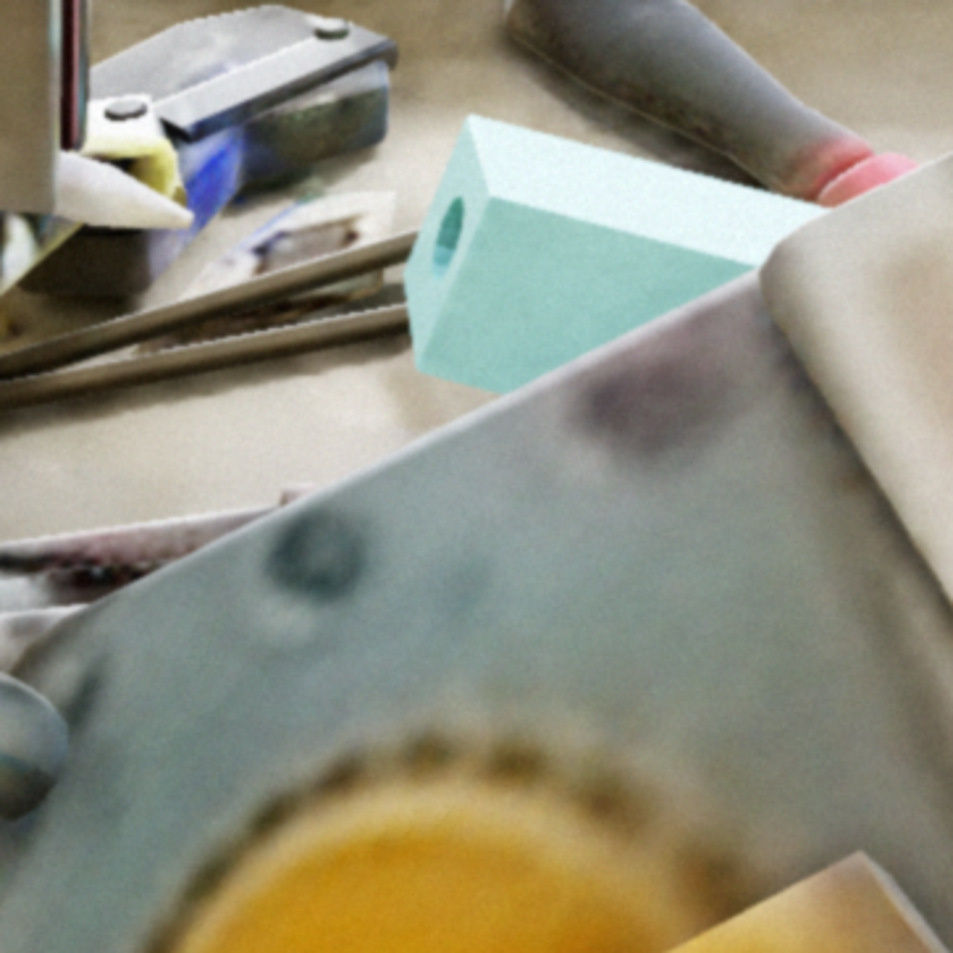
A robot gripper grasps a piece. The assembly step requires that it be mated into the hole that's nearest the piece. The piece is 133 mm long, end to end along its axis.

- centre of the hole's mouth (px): [447, 238]
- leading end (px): [192, 222]
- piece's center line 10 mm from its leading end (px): [107, 197]
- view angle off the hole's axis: 77 degrees
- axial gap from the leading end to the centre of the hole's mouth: 27 mm
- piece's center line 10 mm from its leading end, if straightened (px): [106, 199]
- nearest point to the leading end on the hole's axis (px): [207, 174]
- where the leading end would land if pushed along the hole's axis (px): [422, 283]
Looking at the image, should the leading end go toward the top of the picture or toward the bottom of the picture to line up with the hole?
up
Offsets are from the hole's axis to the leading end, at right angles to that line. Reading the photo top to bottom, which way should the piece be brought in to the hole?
Toward the top
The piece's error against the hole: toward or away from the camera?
Away
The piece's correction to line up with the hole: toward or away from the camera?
Toward
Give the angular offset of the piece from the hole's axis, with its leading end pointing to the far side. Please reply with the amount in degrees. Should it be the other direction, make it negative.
0
